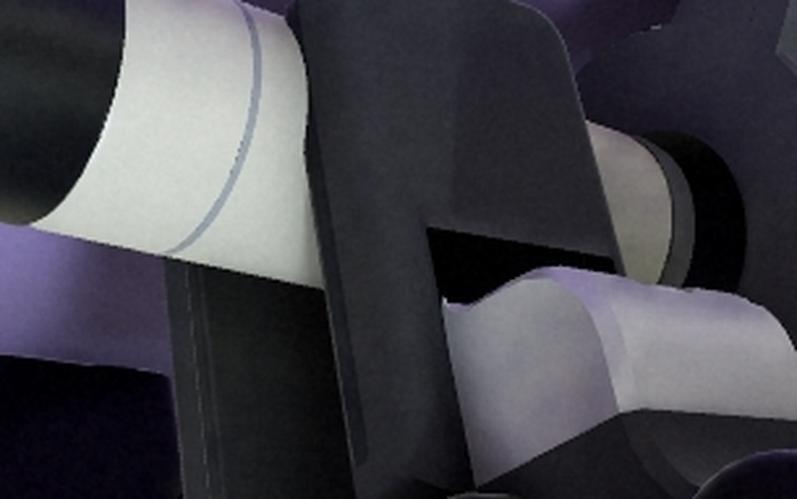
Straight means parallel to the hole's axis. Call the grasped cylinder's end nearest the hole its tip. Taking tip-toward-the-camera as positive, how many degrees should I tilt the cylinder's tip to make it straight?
-3 degrees
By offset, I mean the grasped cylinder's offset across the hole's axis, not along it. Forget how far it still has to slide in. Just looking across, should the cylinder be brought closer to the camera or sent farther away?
closer
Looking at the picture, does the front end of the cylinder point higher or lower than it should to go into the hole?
lower
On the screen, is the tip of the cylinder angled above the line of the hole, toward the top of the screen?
No
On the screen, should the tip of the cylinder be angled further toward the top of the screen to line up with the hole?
Yes
